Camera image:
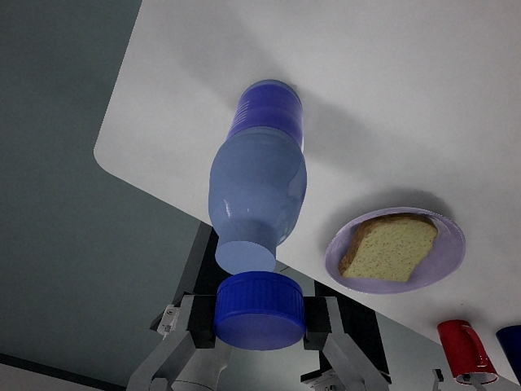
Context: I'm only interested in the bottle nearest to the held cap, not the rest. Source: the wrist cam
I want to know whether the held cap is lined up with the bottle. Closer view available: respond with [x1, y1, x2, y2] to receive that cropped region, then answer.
[190, 181, 400, 391]
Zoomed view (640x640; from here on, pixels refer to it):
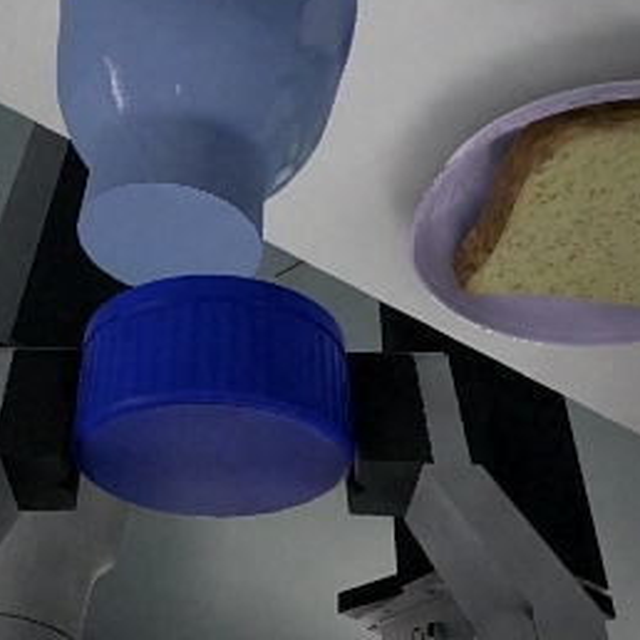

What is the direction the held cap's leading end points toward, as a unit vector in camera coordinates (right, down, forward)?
[0.03, -0.65, 0.76]

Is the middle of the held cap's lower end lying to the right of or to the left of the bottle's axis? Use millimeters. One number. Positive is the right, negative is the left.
10

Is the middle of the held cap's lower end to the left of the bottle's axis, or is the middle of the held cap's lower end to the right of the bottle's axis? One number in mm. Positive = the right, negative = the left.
10

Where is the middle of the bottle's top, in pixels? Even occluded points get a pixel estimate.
[169, 244]

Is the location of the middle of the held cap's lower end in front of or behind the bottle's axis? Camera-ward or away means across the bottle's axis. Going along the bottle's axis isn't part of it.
in front

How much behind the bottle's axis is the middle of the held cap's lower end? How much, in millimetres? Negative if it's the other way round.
-9

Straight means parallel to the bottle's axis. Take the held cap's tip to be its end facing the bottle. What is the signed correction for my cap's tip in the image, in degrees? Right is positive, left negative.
4°

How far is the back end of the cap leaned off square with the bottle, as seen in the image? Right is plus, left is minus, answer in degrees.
4°

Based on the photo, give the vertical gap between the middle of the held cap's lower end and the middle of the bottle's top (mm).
25

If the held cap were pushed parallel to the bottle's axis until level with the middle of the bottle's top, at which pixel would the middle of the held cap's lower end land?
[227, 220]

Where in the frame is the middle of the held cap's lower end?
[214, 347]

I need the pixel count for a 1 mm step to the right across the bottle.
5.4

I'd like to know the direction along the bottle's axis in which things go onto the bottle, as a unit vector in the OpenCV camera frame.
[0.09, -0.65, 0.76]

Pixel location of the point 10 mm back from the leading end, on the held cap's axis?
[212, 410]
